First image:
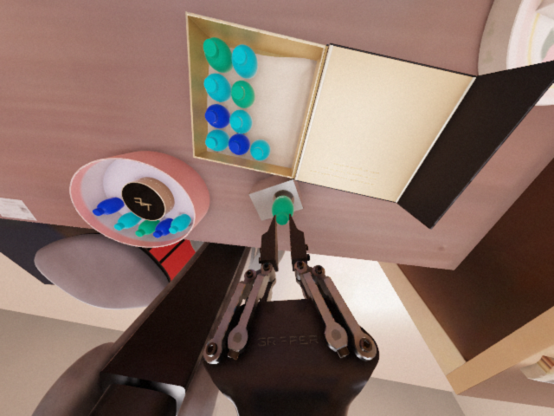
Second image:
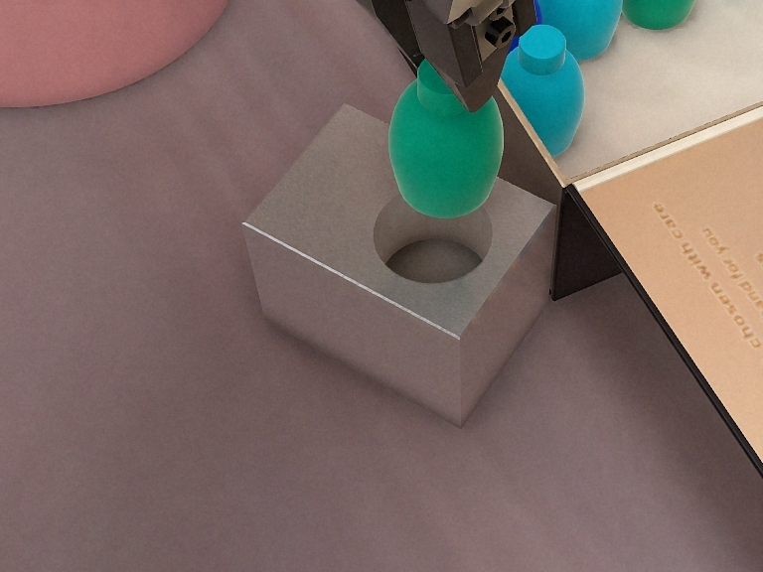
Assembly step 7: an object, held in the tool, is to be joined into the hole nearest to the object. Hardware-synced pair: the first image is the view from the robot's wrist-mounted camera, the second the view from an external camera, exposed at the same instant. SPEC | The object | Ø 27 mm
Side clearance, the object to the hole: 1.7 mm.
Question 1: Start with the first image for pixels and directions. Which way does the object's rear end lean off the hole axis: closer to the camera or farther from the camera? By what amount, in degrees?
1° closer
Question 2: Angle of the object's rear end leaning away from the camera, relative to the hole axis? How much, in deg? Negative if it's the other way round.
-1
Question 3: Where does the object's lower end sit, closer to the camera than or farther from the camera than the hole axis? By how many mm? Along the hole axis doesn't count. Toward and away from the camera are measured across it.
4 mm closer
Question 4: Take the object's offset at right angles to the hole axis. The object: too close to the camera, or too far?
Too close
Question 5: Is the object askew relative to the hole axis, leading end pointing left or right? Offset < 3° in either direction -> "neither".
neither
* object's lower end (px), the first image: (283, 203)
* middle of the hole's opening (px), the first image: (283, 199)
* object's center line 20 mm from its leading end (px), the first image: (282, 210)
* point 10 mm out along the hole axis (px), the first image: (283, 203)
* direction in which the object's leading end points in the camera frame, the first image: [0.06, -0.47, 0.88]
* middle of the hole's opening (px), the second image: (432, 233)
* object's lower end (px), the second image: (445, 182)
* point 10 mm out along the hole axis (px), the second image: (431, 210)
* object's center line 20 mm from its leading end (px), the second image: (446, 131)
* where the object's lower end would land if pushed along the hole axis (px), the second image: (446, 226)
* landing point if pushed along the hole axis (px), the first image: (283, 197)
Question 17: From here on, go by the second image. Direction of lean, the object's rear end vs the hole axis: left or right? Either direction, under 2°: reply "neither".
neither
